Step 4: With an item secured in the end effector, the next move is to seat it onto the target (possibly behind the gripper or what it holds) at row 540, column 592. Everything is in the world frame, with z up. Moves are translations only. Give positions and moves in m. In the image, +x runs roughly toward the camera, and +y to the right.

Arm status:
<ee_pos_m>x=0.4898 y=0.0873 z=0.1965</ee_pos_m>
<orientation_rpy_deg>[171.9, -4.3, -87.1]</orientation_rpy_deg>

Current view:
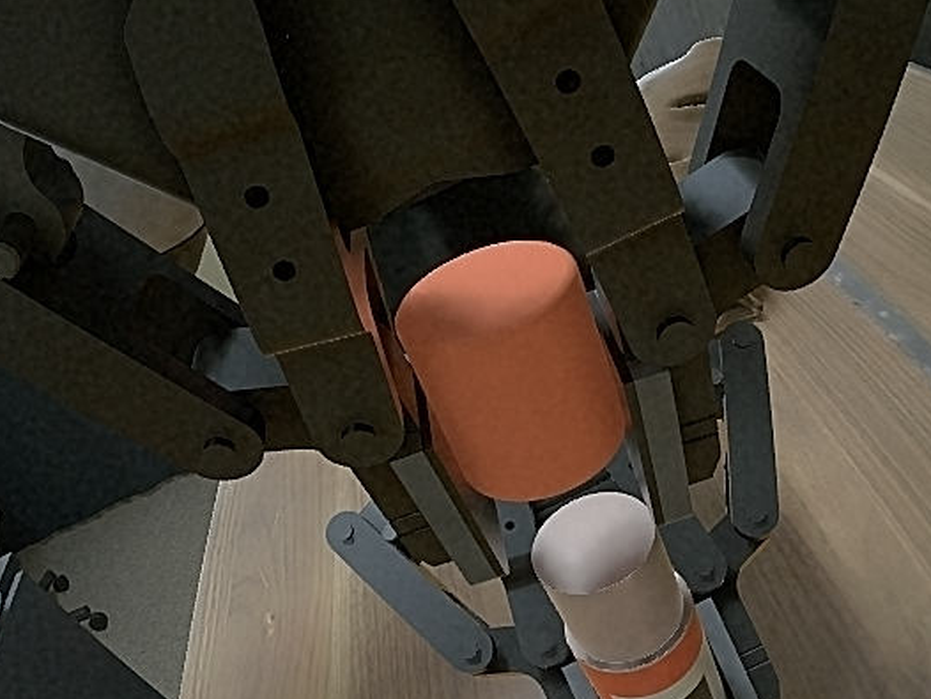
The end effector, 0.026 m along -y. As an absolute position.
x=0.4898 y=0.0613 z=0.1965
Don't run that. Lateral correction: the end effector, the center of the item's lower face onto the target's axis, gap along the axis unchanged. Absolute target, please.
x=0.4876 y=0.0872 z=0.1965
